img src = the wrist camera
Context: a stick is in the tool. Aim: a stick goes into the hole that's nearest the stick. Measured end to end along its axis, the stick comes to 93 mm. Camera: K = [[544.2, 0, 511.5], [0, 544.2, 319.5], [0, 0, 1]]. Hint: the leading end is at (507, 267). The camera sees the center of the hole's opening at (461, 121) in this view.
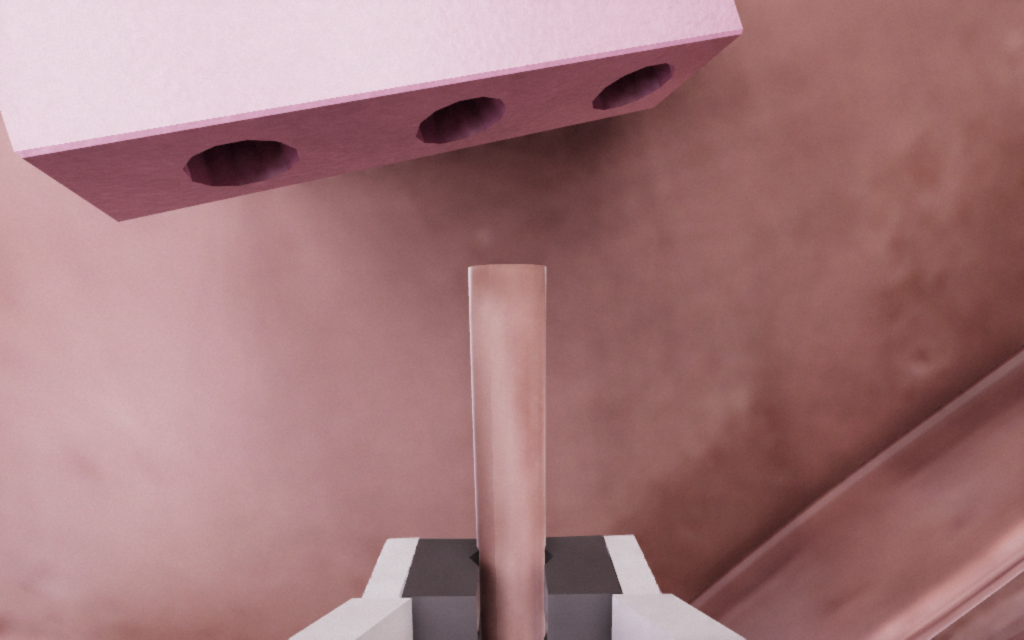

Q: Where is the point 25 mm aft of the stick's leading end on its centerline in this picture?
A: (509, 432)
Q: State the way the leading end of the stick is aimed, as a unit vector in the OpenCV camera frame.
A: [-0.01, -1.00, -0.02]
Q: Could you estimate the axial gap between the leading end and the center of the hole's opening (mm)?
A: 21.7 mm
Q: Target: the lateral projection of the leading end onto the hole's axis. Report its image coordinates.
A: (507, 265)
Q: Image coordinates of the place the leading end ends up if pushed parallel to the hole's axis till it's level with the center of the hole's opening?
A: (462, 129)
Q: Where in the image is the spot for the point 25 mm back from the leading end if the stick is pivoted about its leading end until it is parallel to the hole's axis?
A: (558, 424)
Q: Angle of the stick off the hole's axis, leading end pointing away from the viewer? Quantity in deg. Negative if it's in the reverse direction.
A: 0
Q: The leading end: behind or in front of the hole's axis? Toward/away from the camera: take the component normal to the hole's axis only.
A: behind
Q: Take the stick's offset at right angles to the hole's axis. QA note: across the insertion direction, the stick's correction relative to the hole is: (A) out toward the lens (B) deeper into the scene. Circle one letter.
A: A
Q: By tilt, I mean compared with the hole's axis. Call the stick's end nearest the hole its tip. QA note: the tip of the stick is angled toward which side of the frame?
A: Right
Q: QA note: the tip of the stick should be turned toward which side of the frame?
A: Left
